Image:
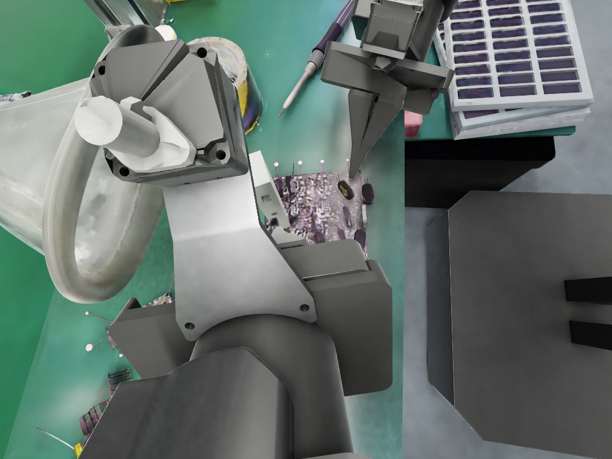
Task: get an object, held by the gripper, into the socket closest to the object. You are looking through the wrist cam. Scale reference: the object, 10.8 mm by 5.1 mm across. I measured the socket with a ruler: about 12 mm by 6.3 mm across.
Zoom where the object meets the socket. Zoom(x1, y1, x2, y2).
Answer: zoom(220, 150, 320, 250)
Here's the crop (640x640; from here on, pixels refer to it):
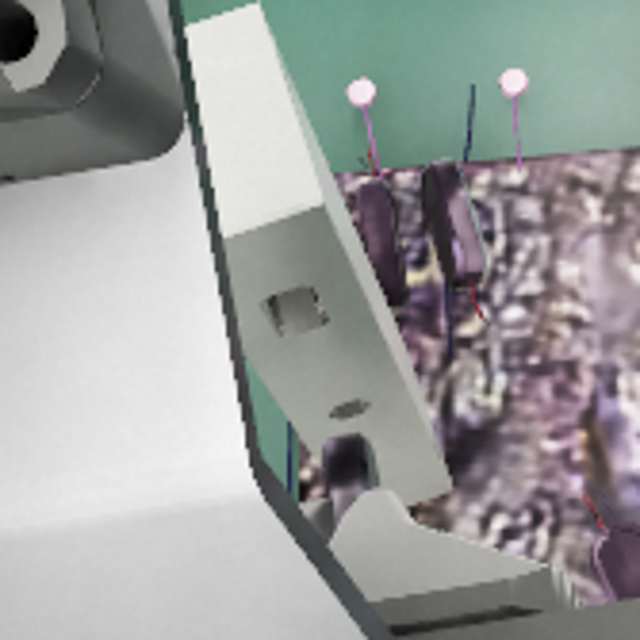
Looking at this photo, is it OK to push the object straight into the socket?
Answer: No. Tilt the object's back end 10 degrees right, pivoting on its leading end. Move the object 1.3 mm left and 8.2 mm to the near side. Then guide it straight in.
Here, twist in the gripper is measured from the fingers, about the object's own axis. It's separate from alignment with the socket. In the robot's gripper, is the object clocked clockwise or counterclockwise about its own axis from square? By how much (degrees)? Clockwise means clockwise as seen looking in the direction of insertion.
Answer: 0 degrees
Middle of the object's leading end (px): (347, 437)
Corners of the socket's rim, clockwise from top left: (256, 301), (310, 282), (331, 323), (280, 340)
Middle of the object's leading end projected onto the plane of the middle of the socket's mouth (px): (314, 337)
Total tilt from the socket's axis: 10 degrees
